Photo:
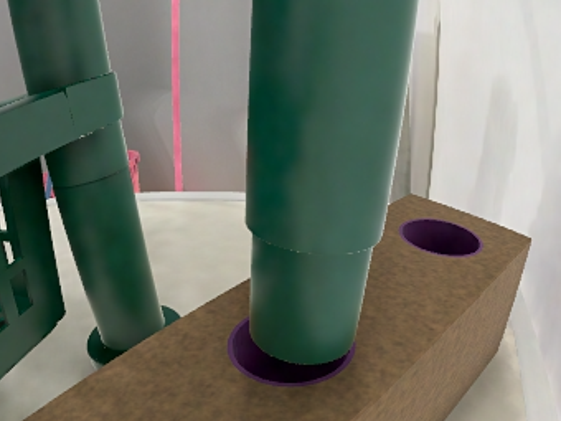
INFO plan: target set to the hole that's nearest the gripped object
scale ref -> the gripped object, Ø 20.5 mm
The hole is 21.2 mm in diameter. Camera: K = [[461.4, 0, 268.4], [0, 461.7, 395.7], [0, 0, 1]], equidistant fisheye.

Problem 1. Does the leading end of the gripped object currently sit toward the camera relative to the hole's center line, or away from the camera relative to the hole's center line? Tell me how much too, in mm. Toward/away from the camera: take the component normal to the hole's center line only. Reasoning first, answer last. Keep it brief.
Lower end at (302, 330), hole at (291, 341)
Gap along the axis ≈ 3.3 mm
Pushed straight in, it lands at (302, 345)
Its miss has a component of 3.6 px toward the camera
Scale that way ≈ 3.54 px/mm
Offset = 3.6 / 3.54 = 1.0 mm
Answer: toward, 1.0 mm
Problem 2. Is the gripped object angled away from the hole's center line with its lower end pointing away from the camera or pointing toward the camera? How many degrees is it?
toward, 1°
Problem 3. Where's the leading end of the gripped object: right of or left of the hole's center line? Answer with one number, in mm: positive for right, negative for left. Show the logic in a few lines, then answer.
Lower end at (302, 330), hole at (291, 341)
Gap along the axis ≈ 3.3 mm
Pushed straight in, it lands at (302, 345)
Its miss has a component of 11.0 px right
Scale that way ≈ 5.59 px/mm
Offset = 11.0 / 5.59 = 2.0 mm
Answer: +2.0
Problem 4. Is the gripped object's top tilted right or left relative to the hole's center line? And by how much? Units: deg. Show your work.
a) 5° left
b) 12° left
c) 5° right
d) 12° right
Lower end at (302, 330)
50 mm back along its center line: (333, 21)
If it were straight, that would be at (295, 19)
The difference has a component of 38.2 px right
At about 8.05 px/mm, that's 38.2 / 8.05 = 4.7 mm
Its top leans asin(4.7 / 50) = 5° that way, so its lower end points left
Answer: c
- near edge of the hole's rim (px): (291, 383)
